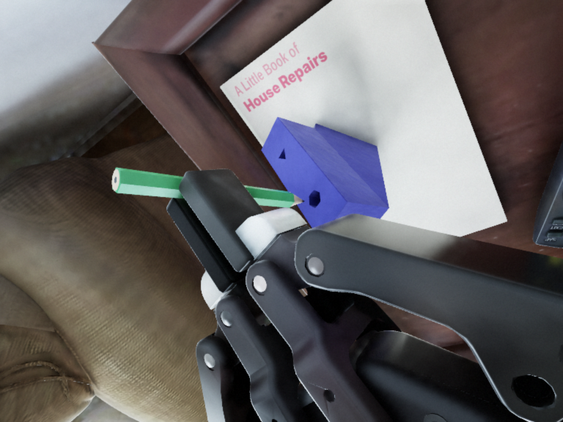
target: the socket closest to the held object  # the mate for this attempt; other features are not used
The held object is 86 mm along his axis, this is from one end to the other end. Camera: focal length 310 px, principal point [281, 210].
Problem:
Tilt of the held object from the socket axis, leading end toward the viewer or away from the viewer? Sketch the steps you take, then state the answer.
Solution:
If it were straight, the held object would be seen about 50° from end-on
It's seen about 40° from end-on
Its back end leans 50 - 40 = 10° toward the viewer, so its leading end points away from the viewer
So: away
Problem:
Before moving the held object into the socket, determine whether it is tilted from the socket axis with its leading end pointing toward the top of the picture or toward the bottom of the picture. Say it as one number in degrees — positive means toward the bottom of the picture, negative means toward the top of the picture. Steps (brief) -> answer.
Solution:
Leading end at [304, 201]
50 mm back along its center line: [218, 191]
If it were straight, that would be at [208, 189]
The difference has a component of 1.1 px toward the bottom of the picture
At about 2.57 px/mm, that's 1.1 / 2.57 = 0.4 mm
Its back end leans asin(0.4 / 50) = 0° that way
So: 0
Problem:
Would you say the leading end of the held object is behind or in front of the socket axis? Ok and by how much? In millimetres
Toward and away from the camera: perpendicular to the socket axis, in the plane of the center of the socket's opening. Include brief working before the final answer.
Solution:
Leading end at [304, 201], socket at [314, 198]
Gap along the axis ≈ 1.4 mm
Pushed straight in, it lands at [306, 201]
Its miss has a component of 7.6 px away from the viewer
Scale that way ≈ 1.34 px/mm
Offset = 7.6 / 1.34 = 5.7 mm
So: 5.7 mm behind
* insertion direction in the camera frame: [0.81, 0.08, 0.58]
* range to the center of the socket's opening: 15.0 cm
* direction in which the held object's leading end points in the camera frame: [0.70, 0.05, 0.71]
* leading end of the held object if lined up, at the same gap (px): [312, 198]
